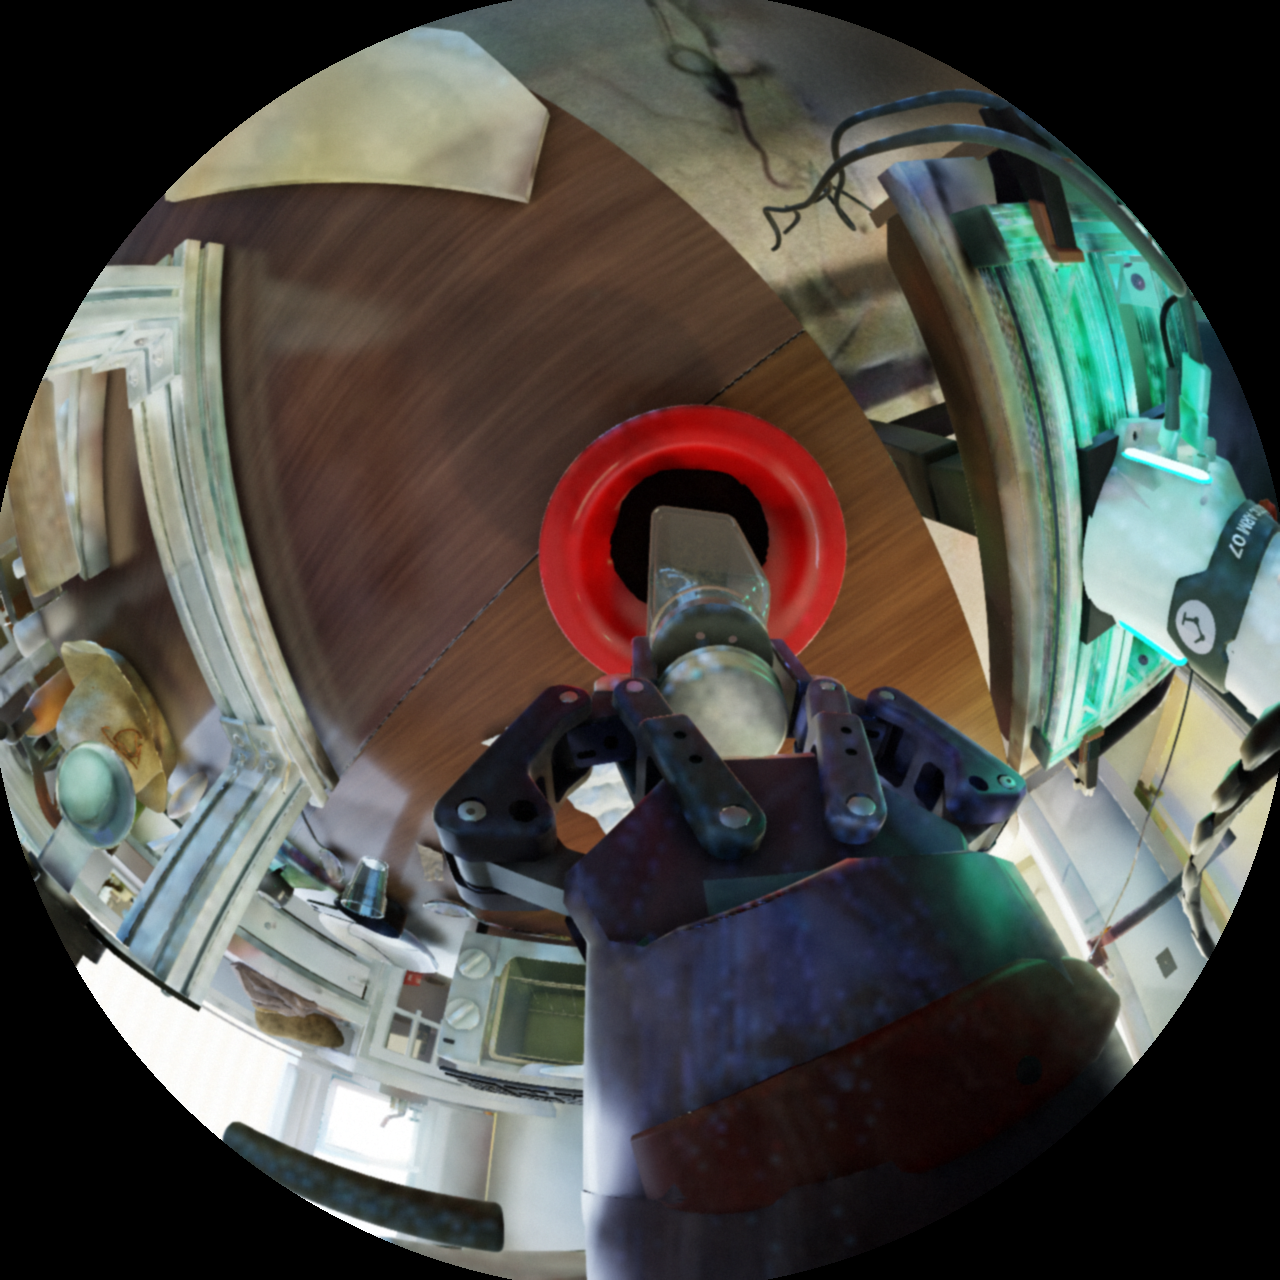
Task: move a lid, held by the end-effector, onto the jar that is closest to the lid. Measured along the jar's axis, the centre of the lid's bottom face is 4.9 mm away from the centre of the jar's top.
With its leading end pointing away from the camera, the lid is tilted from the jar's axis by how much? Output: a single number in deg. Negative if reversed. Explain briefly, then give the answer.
If it were straight, the lid would be seen about 40° from end-on
It's seen about 34° from end-on
Its rear end leans 40 - 34 = 6° nearer to the camera, so its leading end points further from the camera
So: 6
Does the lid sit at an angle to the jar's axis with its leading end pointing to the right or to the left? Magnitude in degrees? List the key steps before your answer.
Leading end at (719, 708)
10 mm back along its center line: (724, 725)
If it were straight, that would be at (723, 728)
The difference has a component of 1.5 px to the right
At about 3.15 px/mm, that's 1.5 / 3.15 = 0.5 mm
Its rear end leans asin(0.5 / 10) = 3° that way, so its leading end points to the left
So: 3° left
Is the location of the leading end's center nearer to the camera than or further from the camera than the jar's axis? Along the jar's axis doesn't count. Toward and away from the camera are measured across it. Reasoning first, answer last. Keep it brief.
Leading end at (719, 708), jar at (713, 664)
Gap along the axis ≈ 4.9 mm
Pushed straight on, it lands at (717, 699)
Its miss has a component of 35.6 px further from the camera
Scale that way ≈ 2.41 px/mm
Offset = 35.6 / 2.41 = 14.8 mm
So: further
